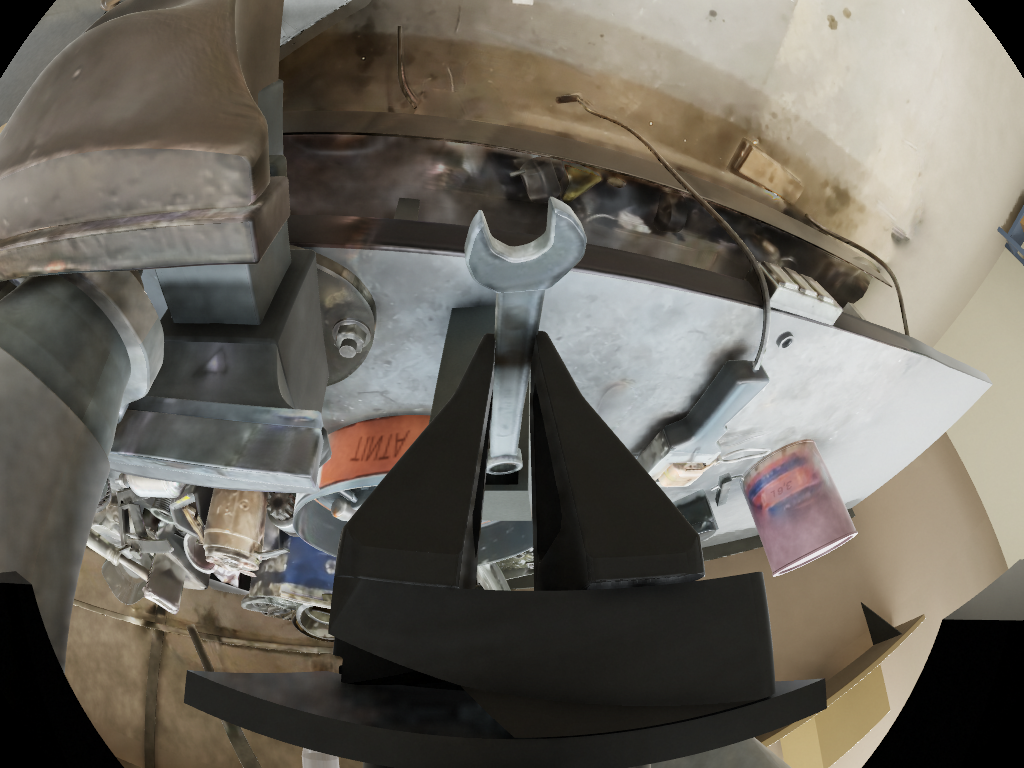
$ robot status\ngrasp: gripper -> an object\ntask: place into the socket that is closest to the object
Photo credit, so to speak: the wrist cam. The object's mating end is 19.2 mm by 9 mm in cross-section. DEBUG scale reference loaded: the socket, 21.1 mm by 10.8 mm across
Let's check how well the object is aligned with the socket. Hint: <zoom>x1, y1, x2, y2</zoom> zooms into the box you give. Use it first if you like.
<zoom>410, 360, 570, 520</zoom>
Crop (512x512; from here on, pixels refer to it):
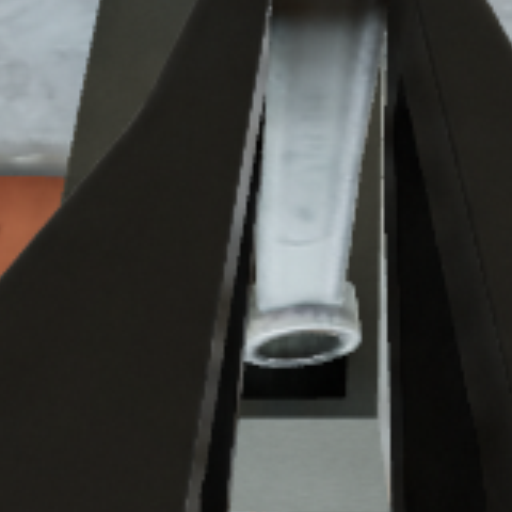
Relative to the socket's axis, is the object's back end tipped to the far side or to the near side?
near side
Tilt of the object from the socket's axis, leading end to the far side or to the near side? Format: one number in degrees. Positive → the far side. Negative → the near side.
12
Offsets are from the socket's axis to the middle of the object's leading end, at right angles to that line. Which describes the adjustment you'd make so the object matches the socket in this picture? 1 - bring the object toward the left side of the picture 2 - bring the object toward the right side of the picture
1
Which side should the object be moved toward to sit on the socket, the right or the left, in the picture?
left
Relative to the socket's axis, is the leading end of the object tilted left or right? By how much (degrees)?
left, 6 degrees
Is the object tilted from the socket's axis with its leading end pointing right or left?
left
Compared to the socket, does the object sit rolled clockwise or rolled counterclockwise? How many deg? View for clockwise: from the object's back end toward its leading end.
counterclockwise, 9 degrees
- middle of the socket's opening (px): (282, 369)
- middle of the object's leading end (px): (294, 341)
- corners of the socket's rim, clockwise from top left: (221, 340), (348, 339), (346, 398), (216, 398)
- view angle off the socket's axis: 28 degrees
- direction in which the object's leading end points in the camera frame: [-0.06, 0.50, 0.86]
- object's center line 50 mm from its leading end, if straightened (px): (254, 159)
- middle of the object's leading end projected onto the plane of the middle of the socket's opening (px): (296, 353)
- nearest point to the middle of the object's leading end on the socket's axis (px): (279, 357)
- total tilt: 13 degrees
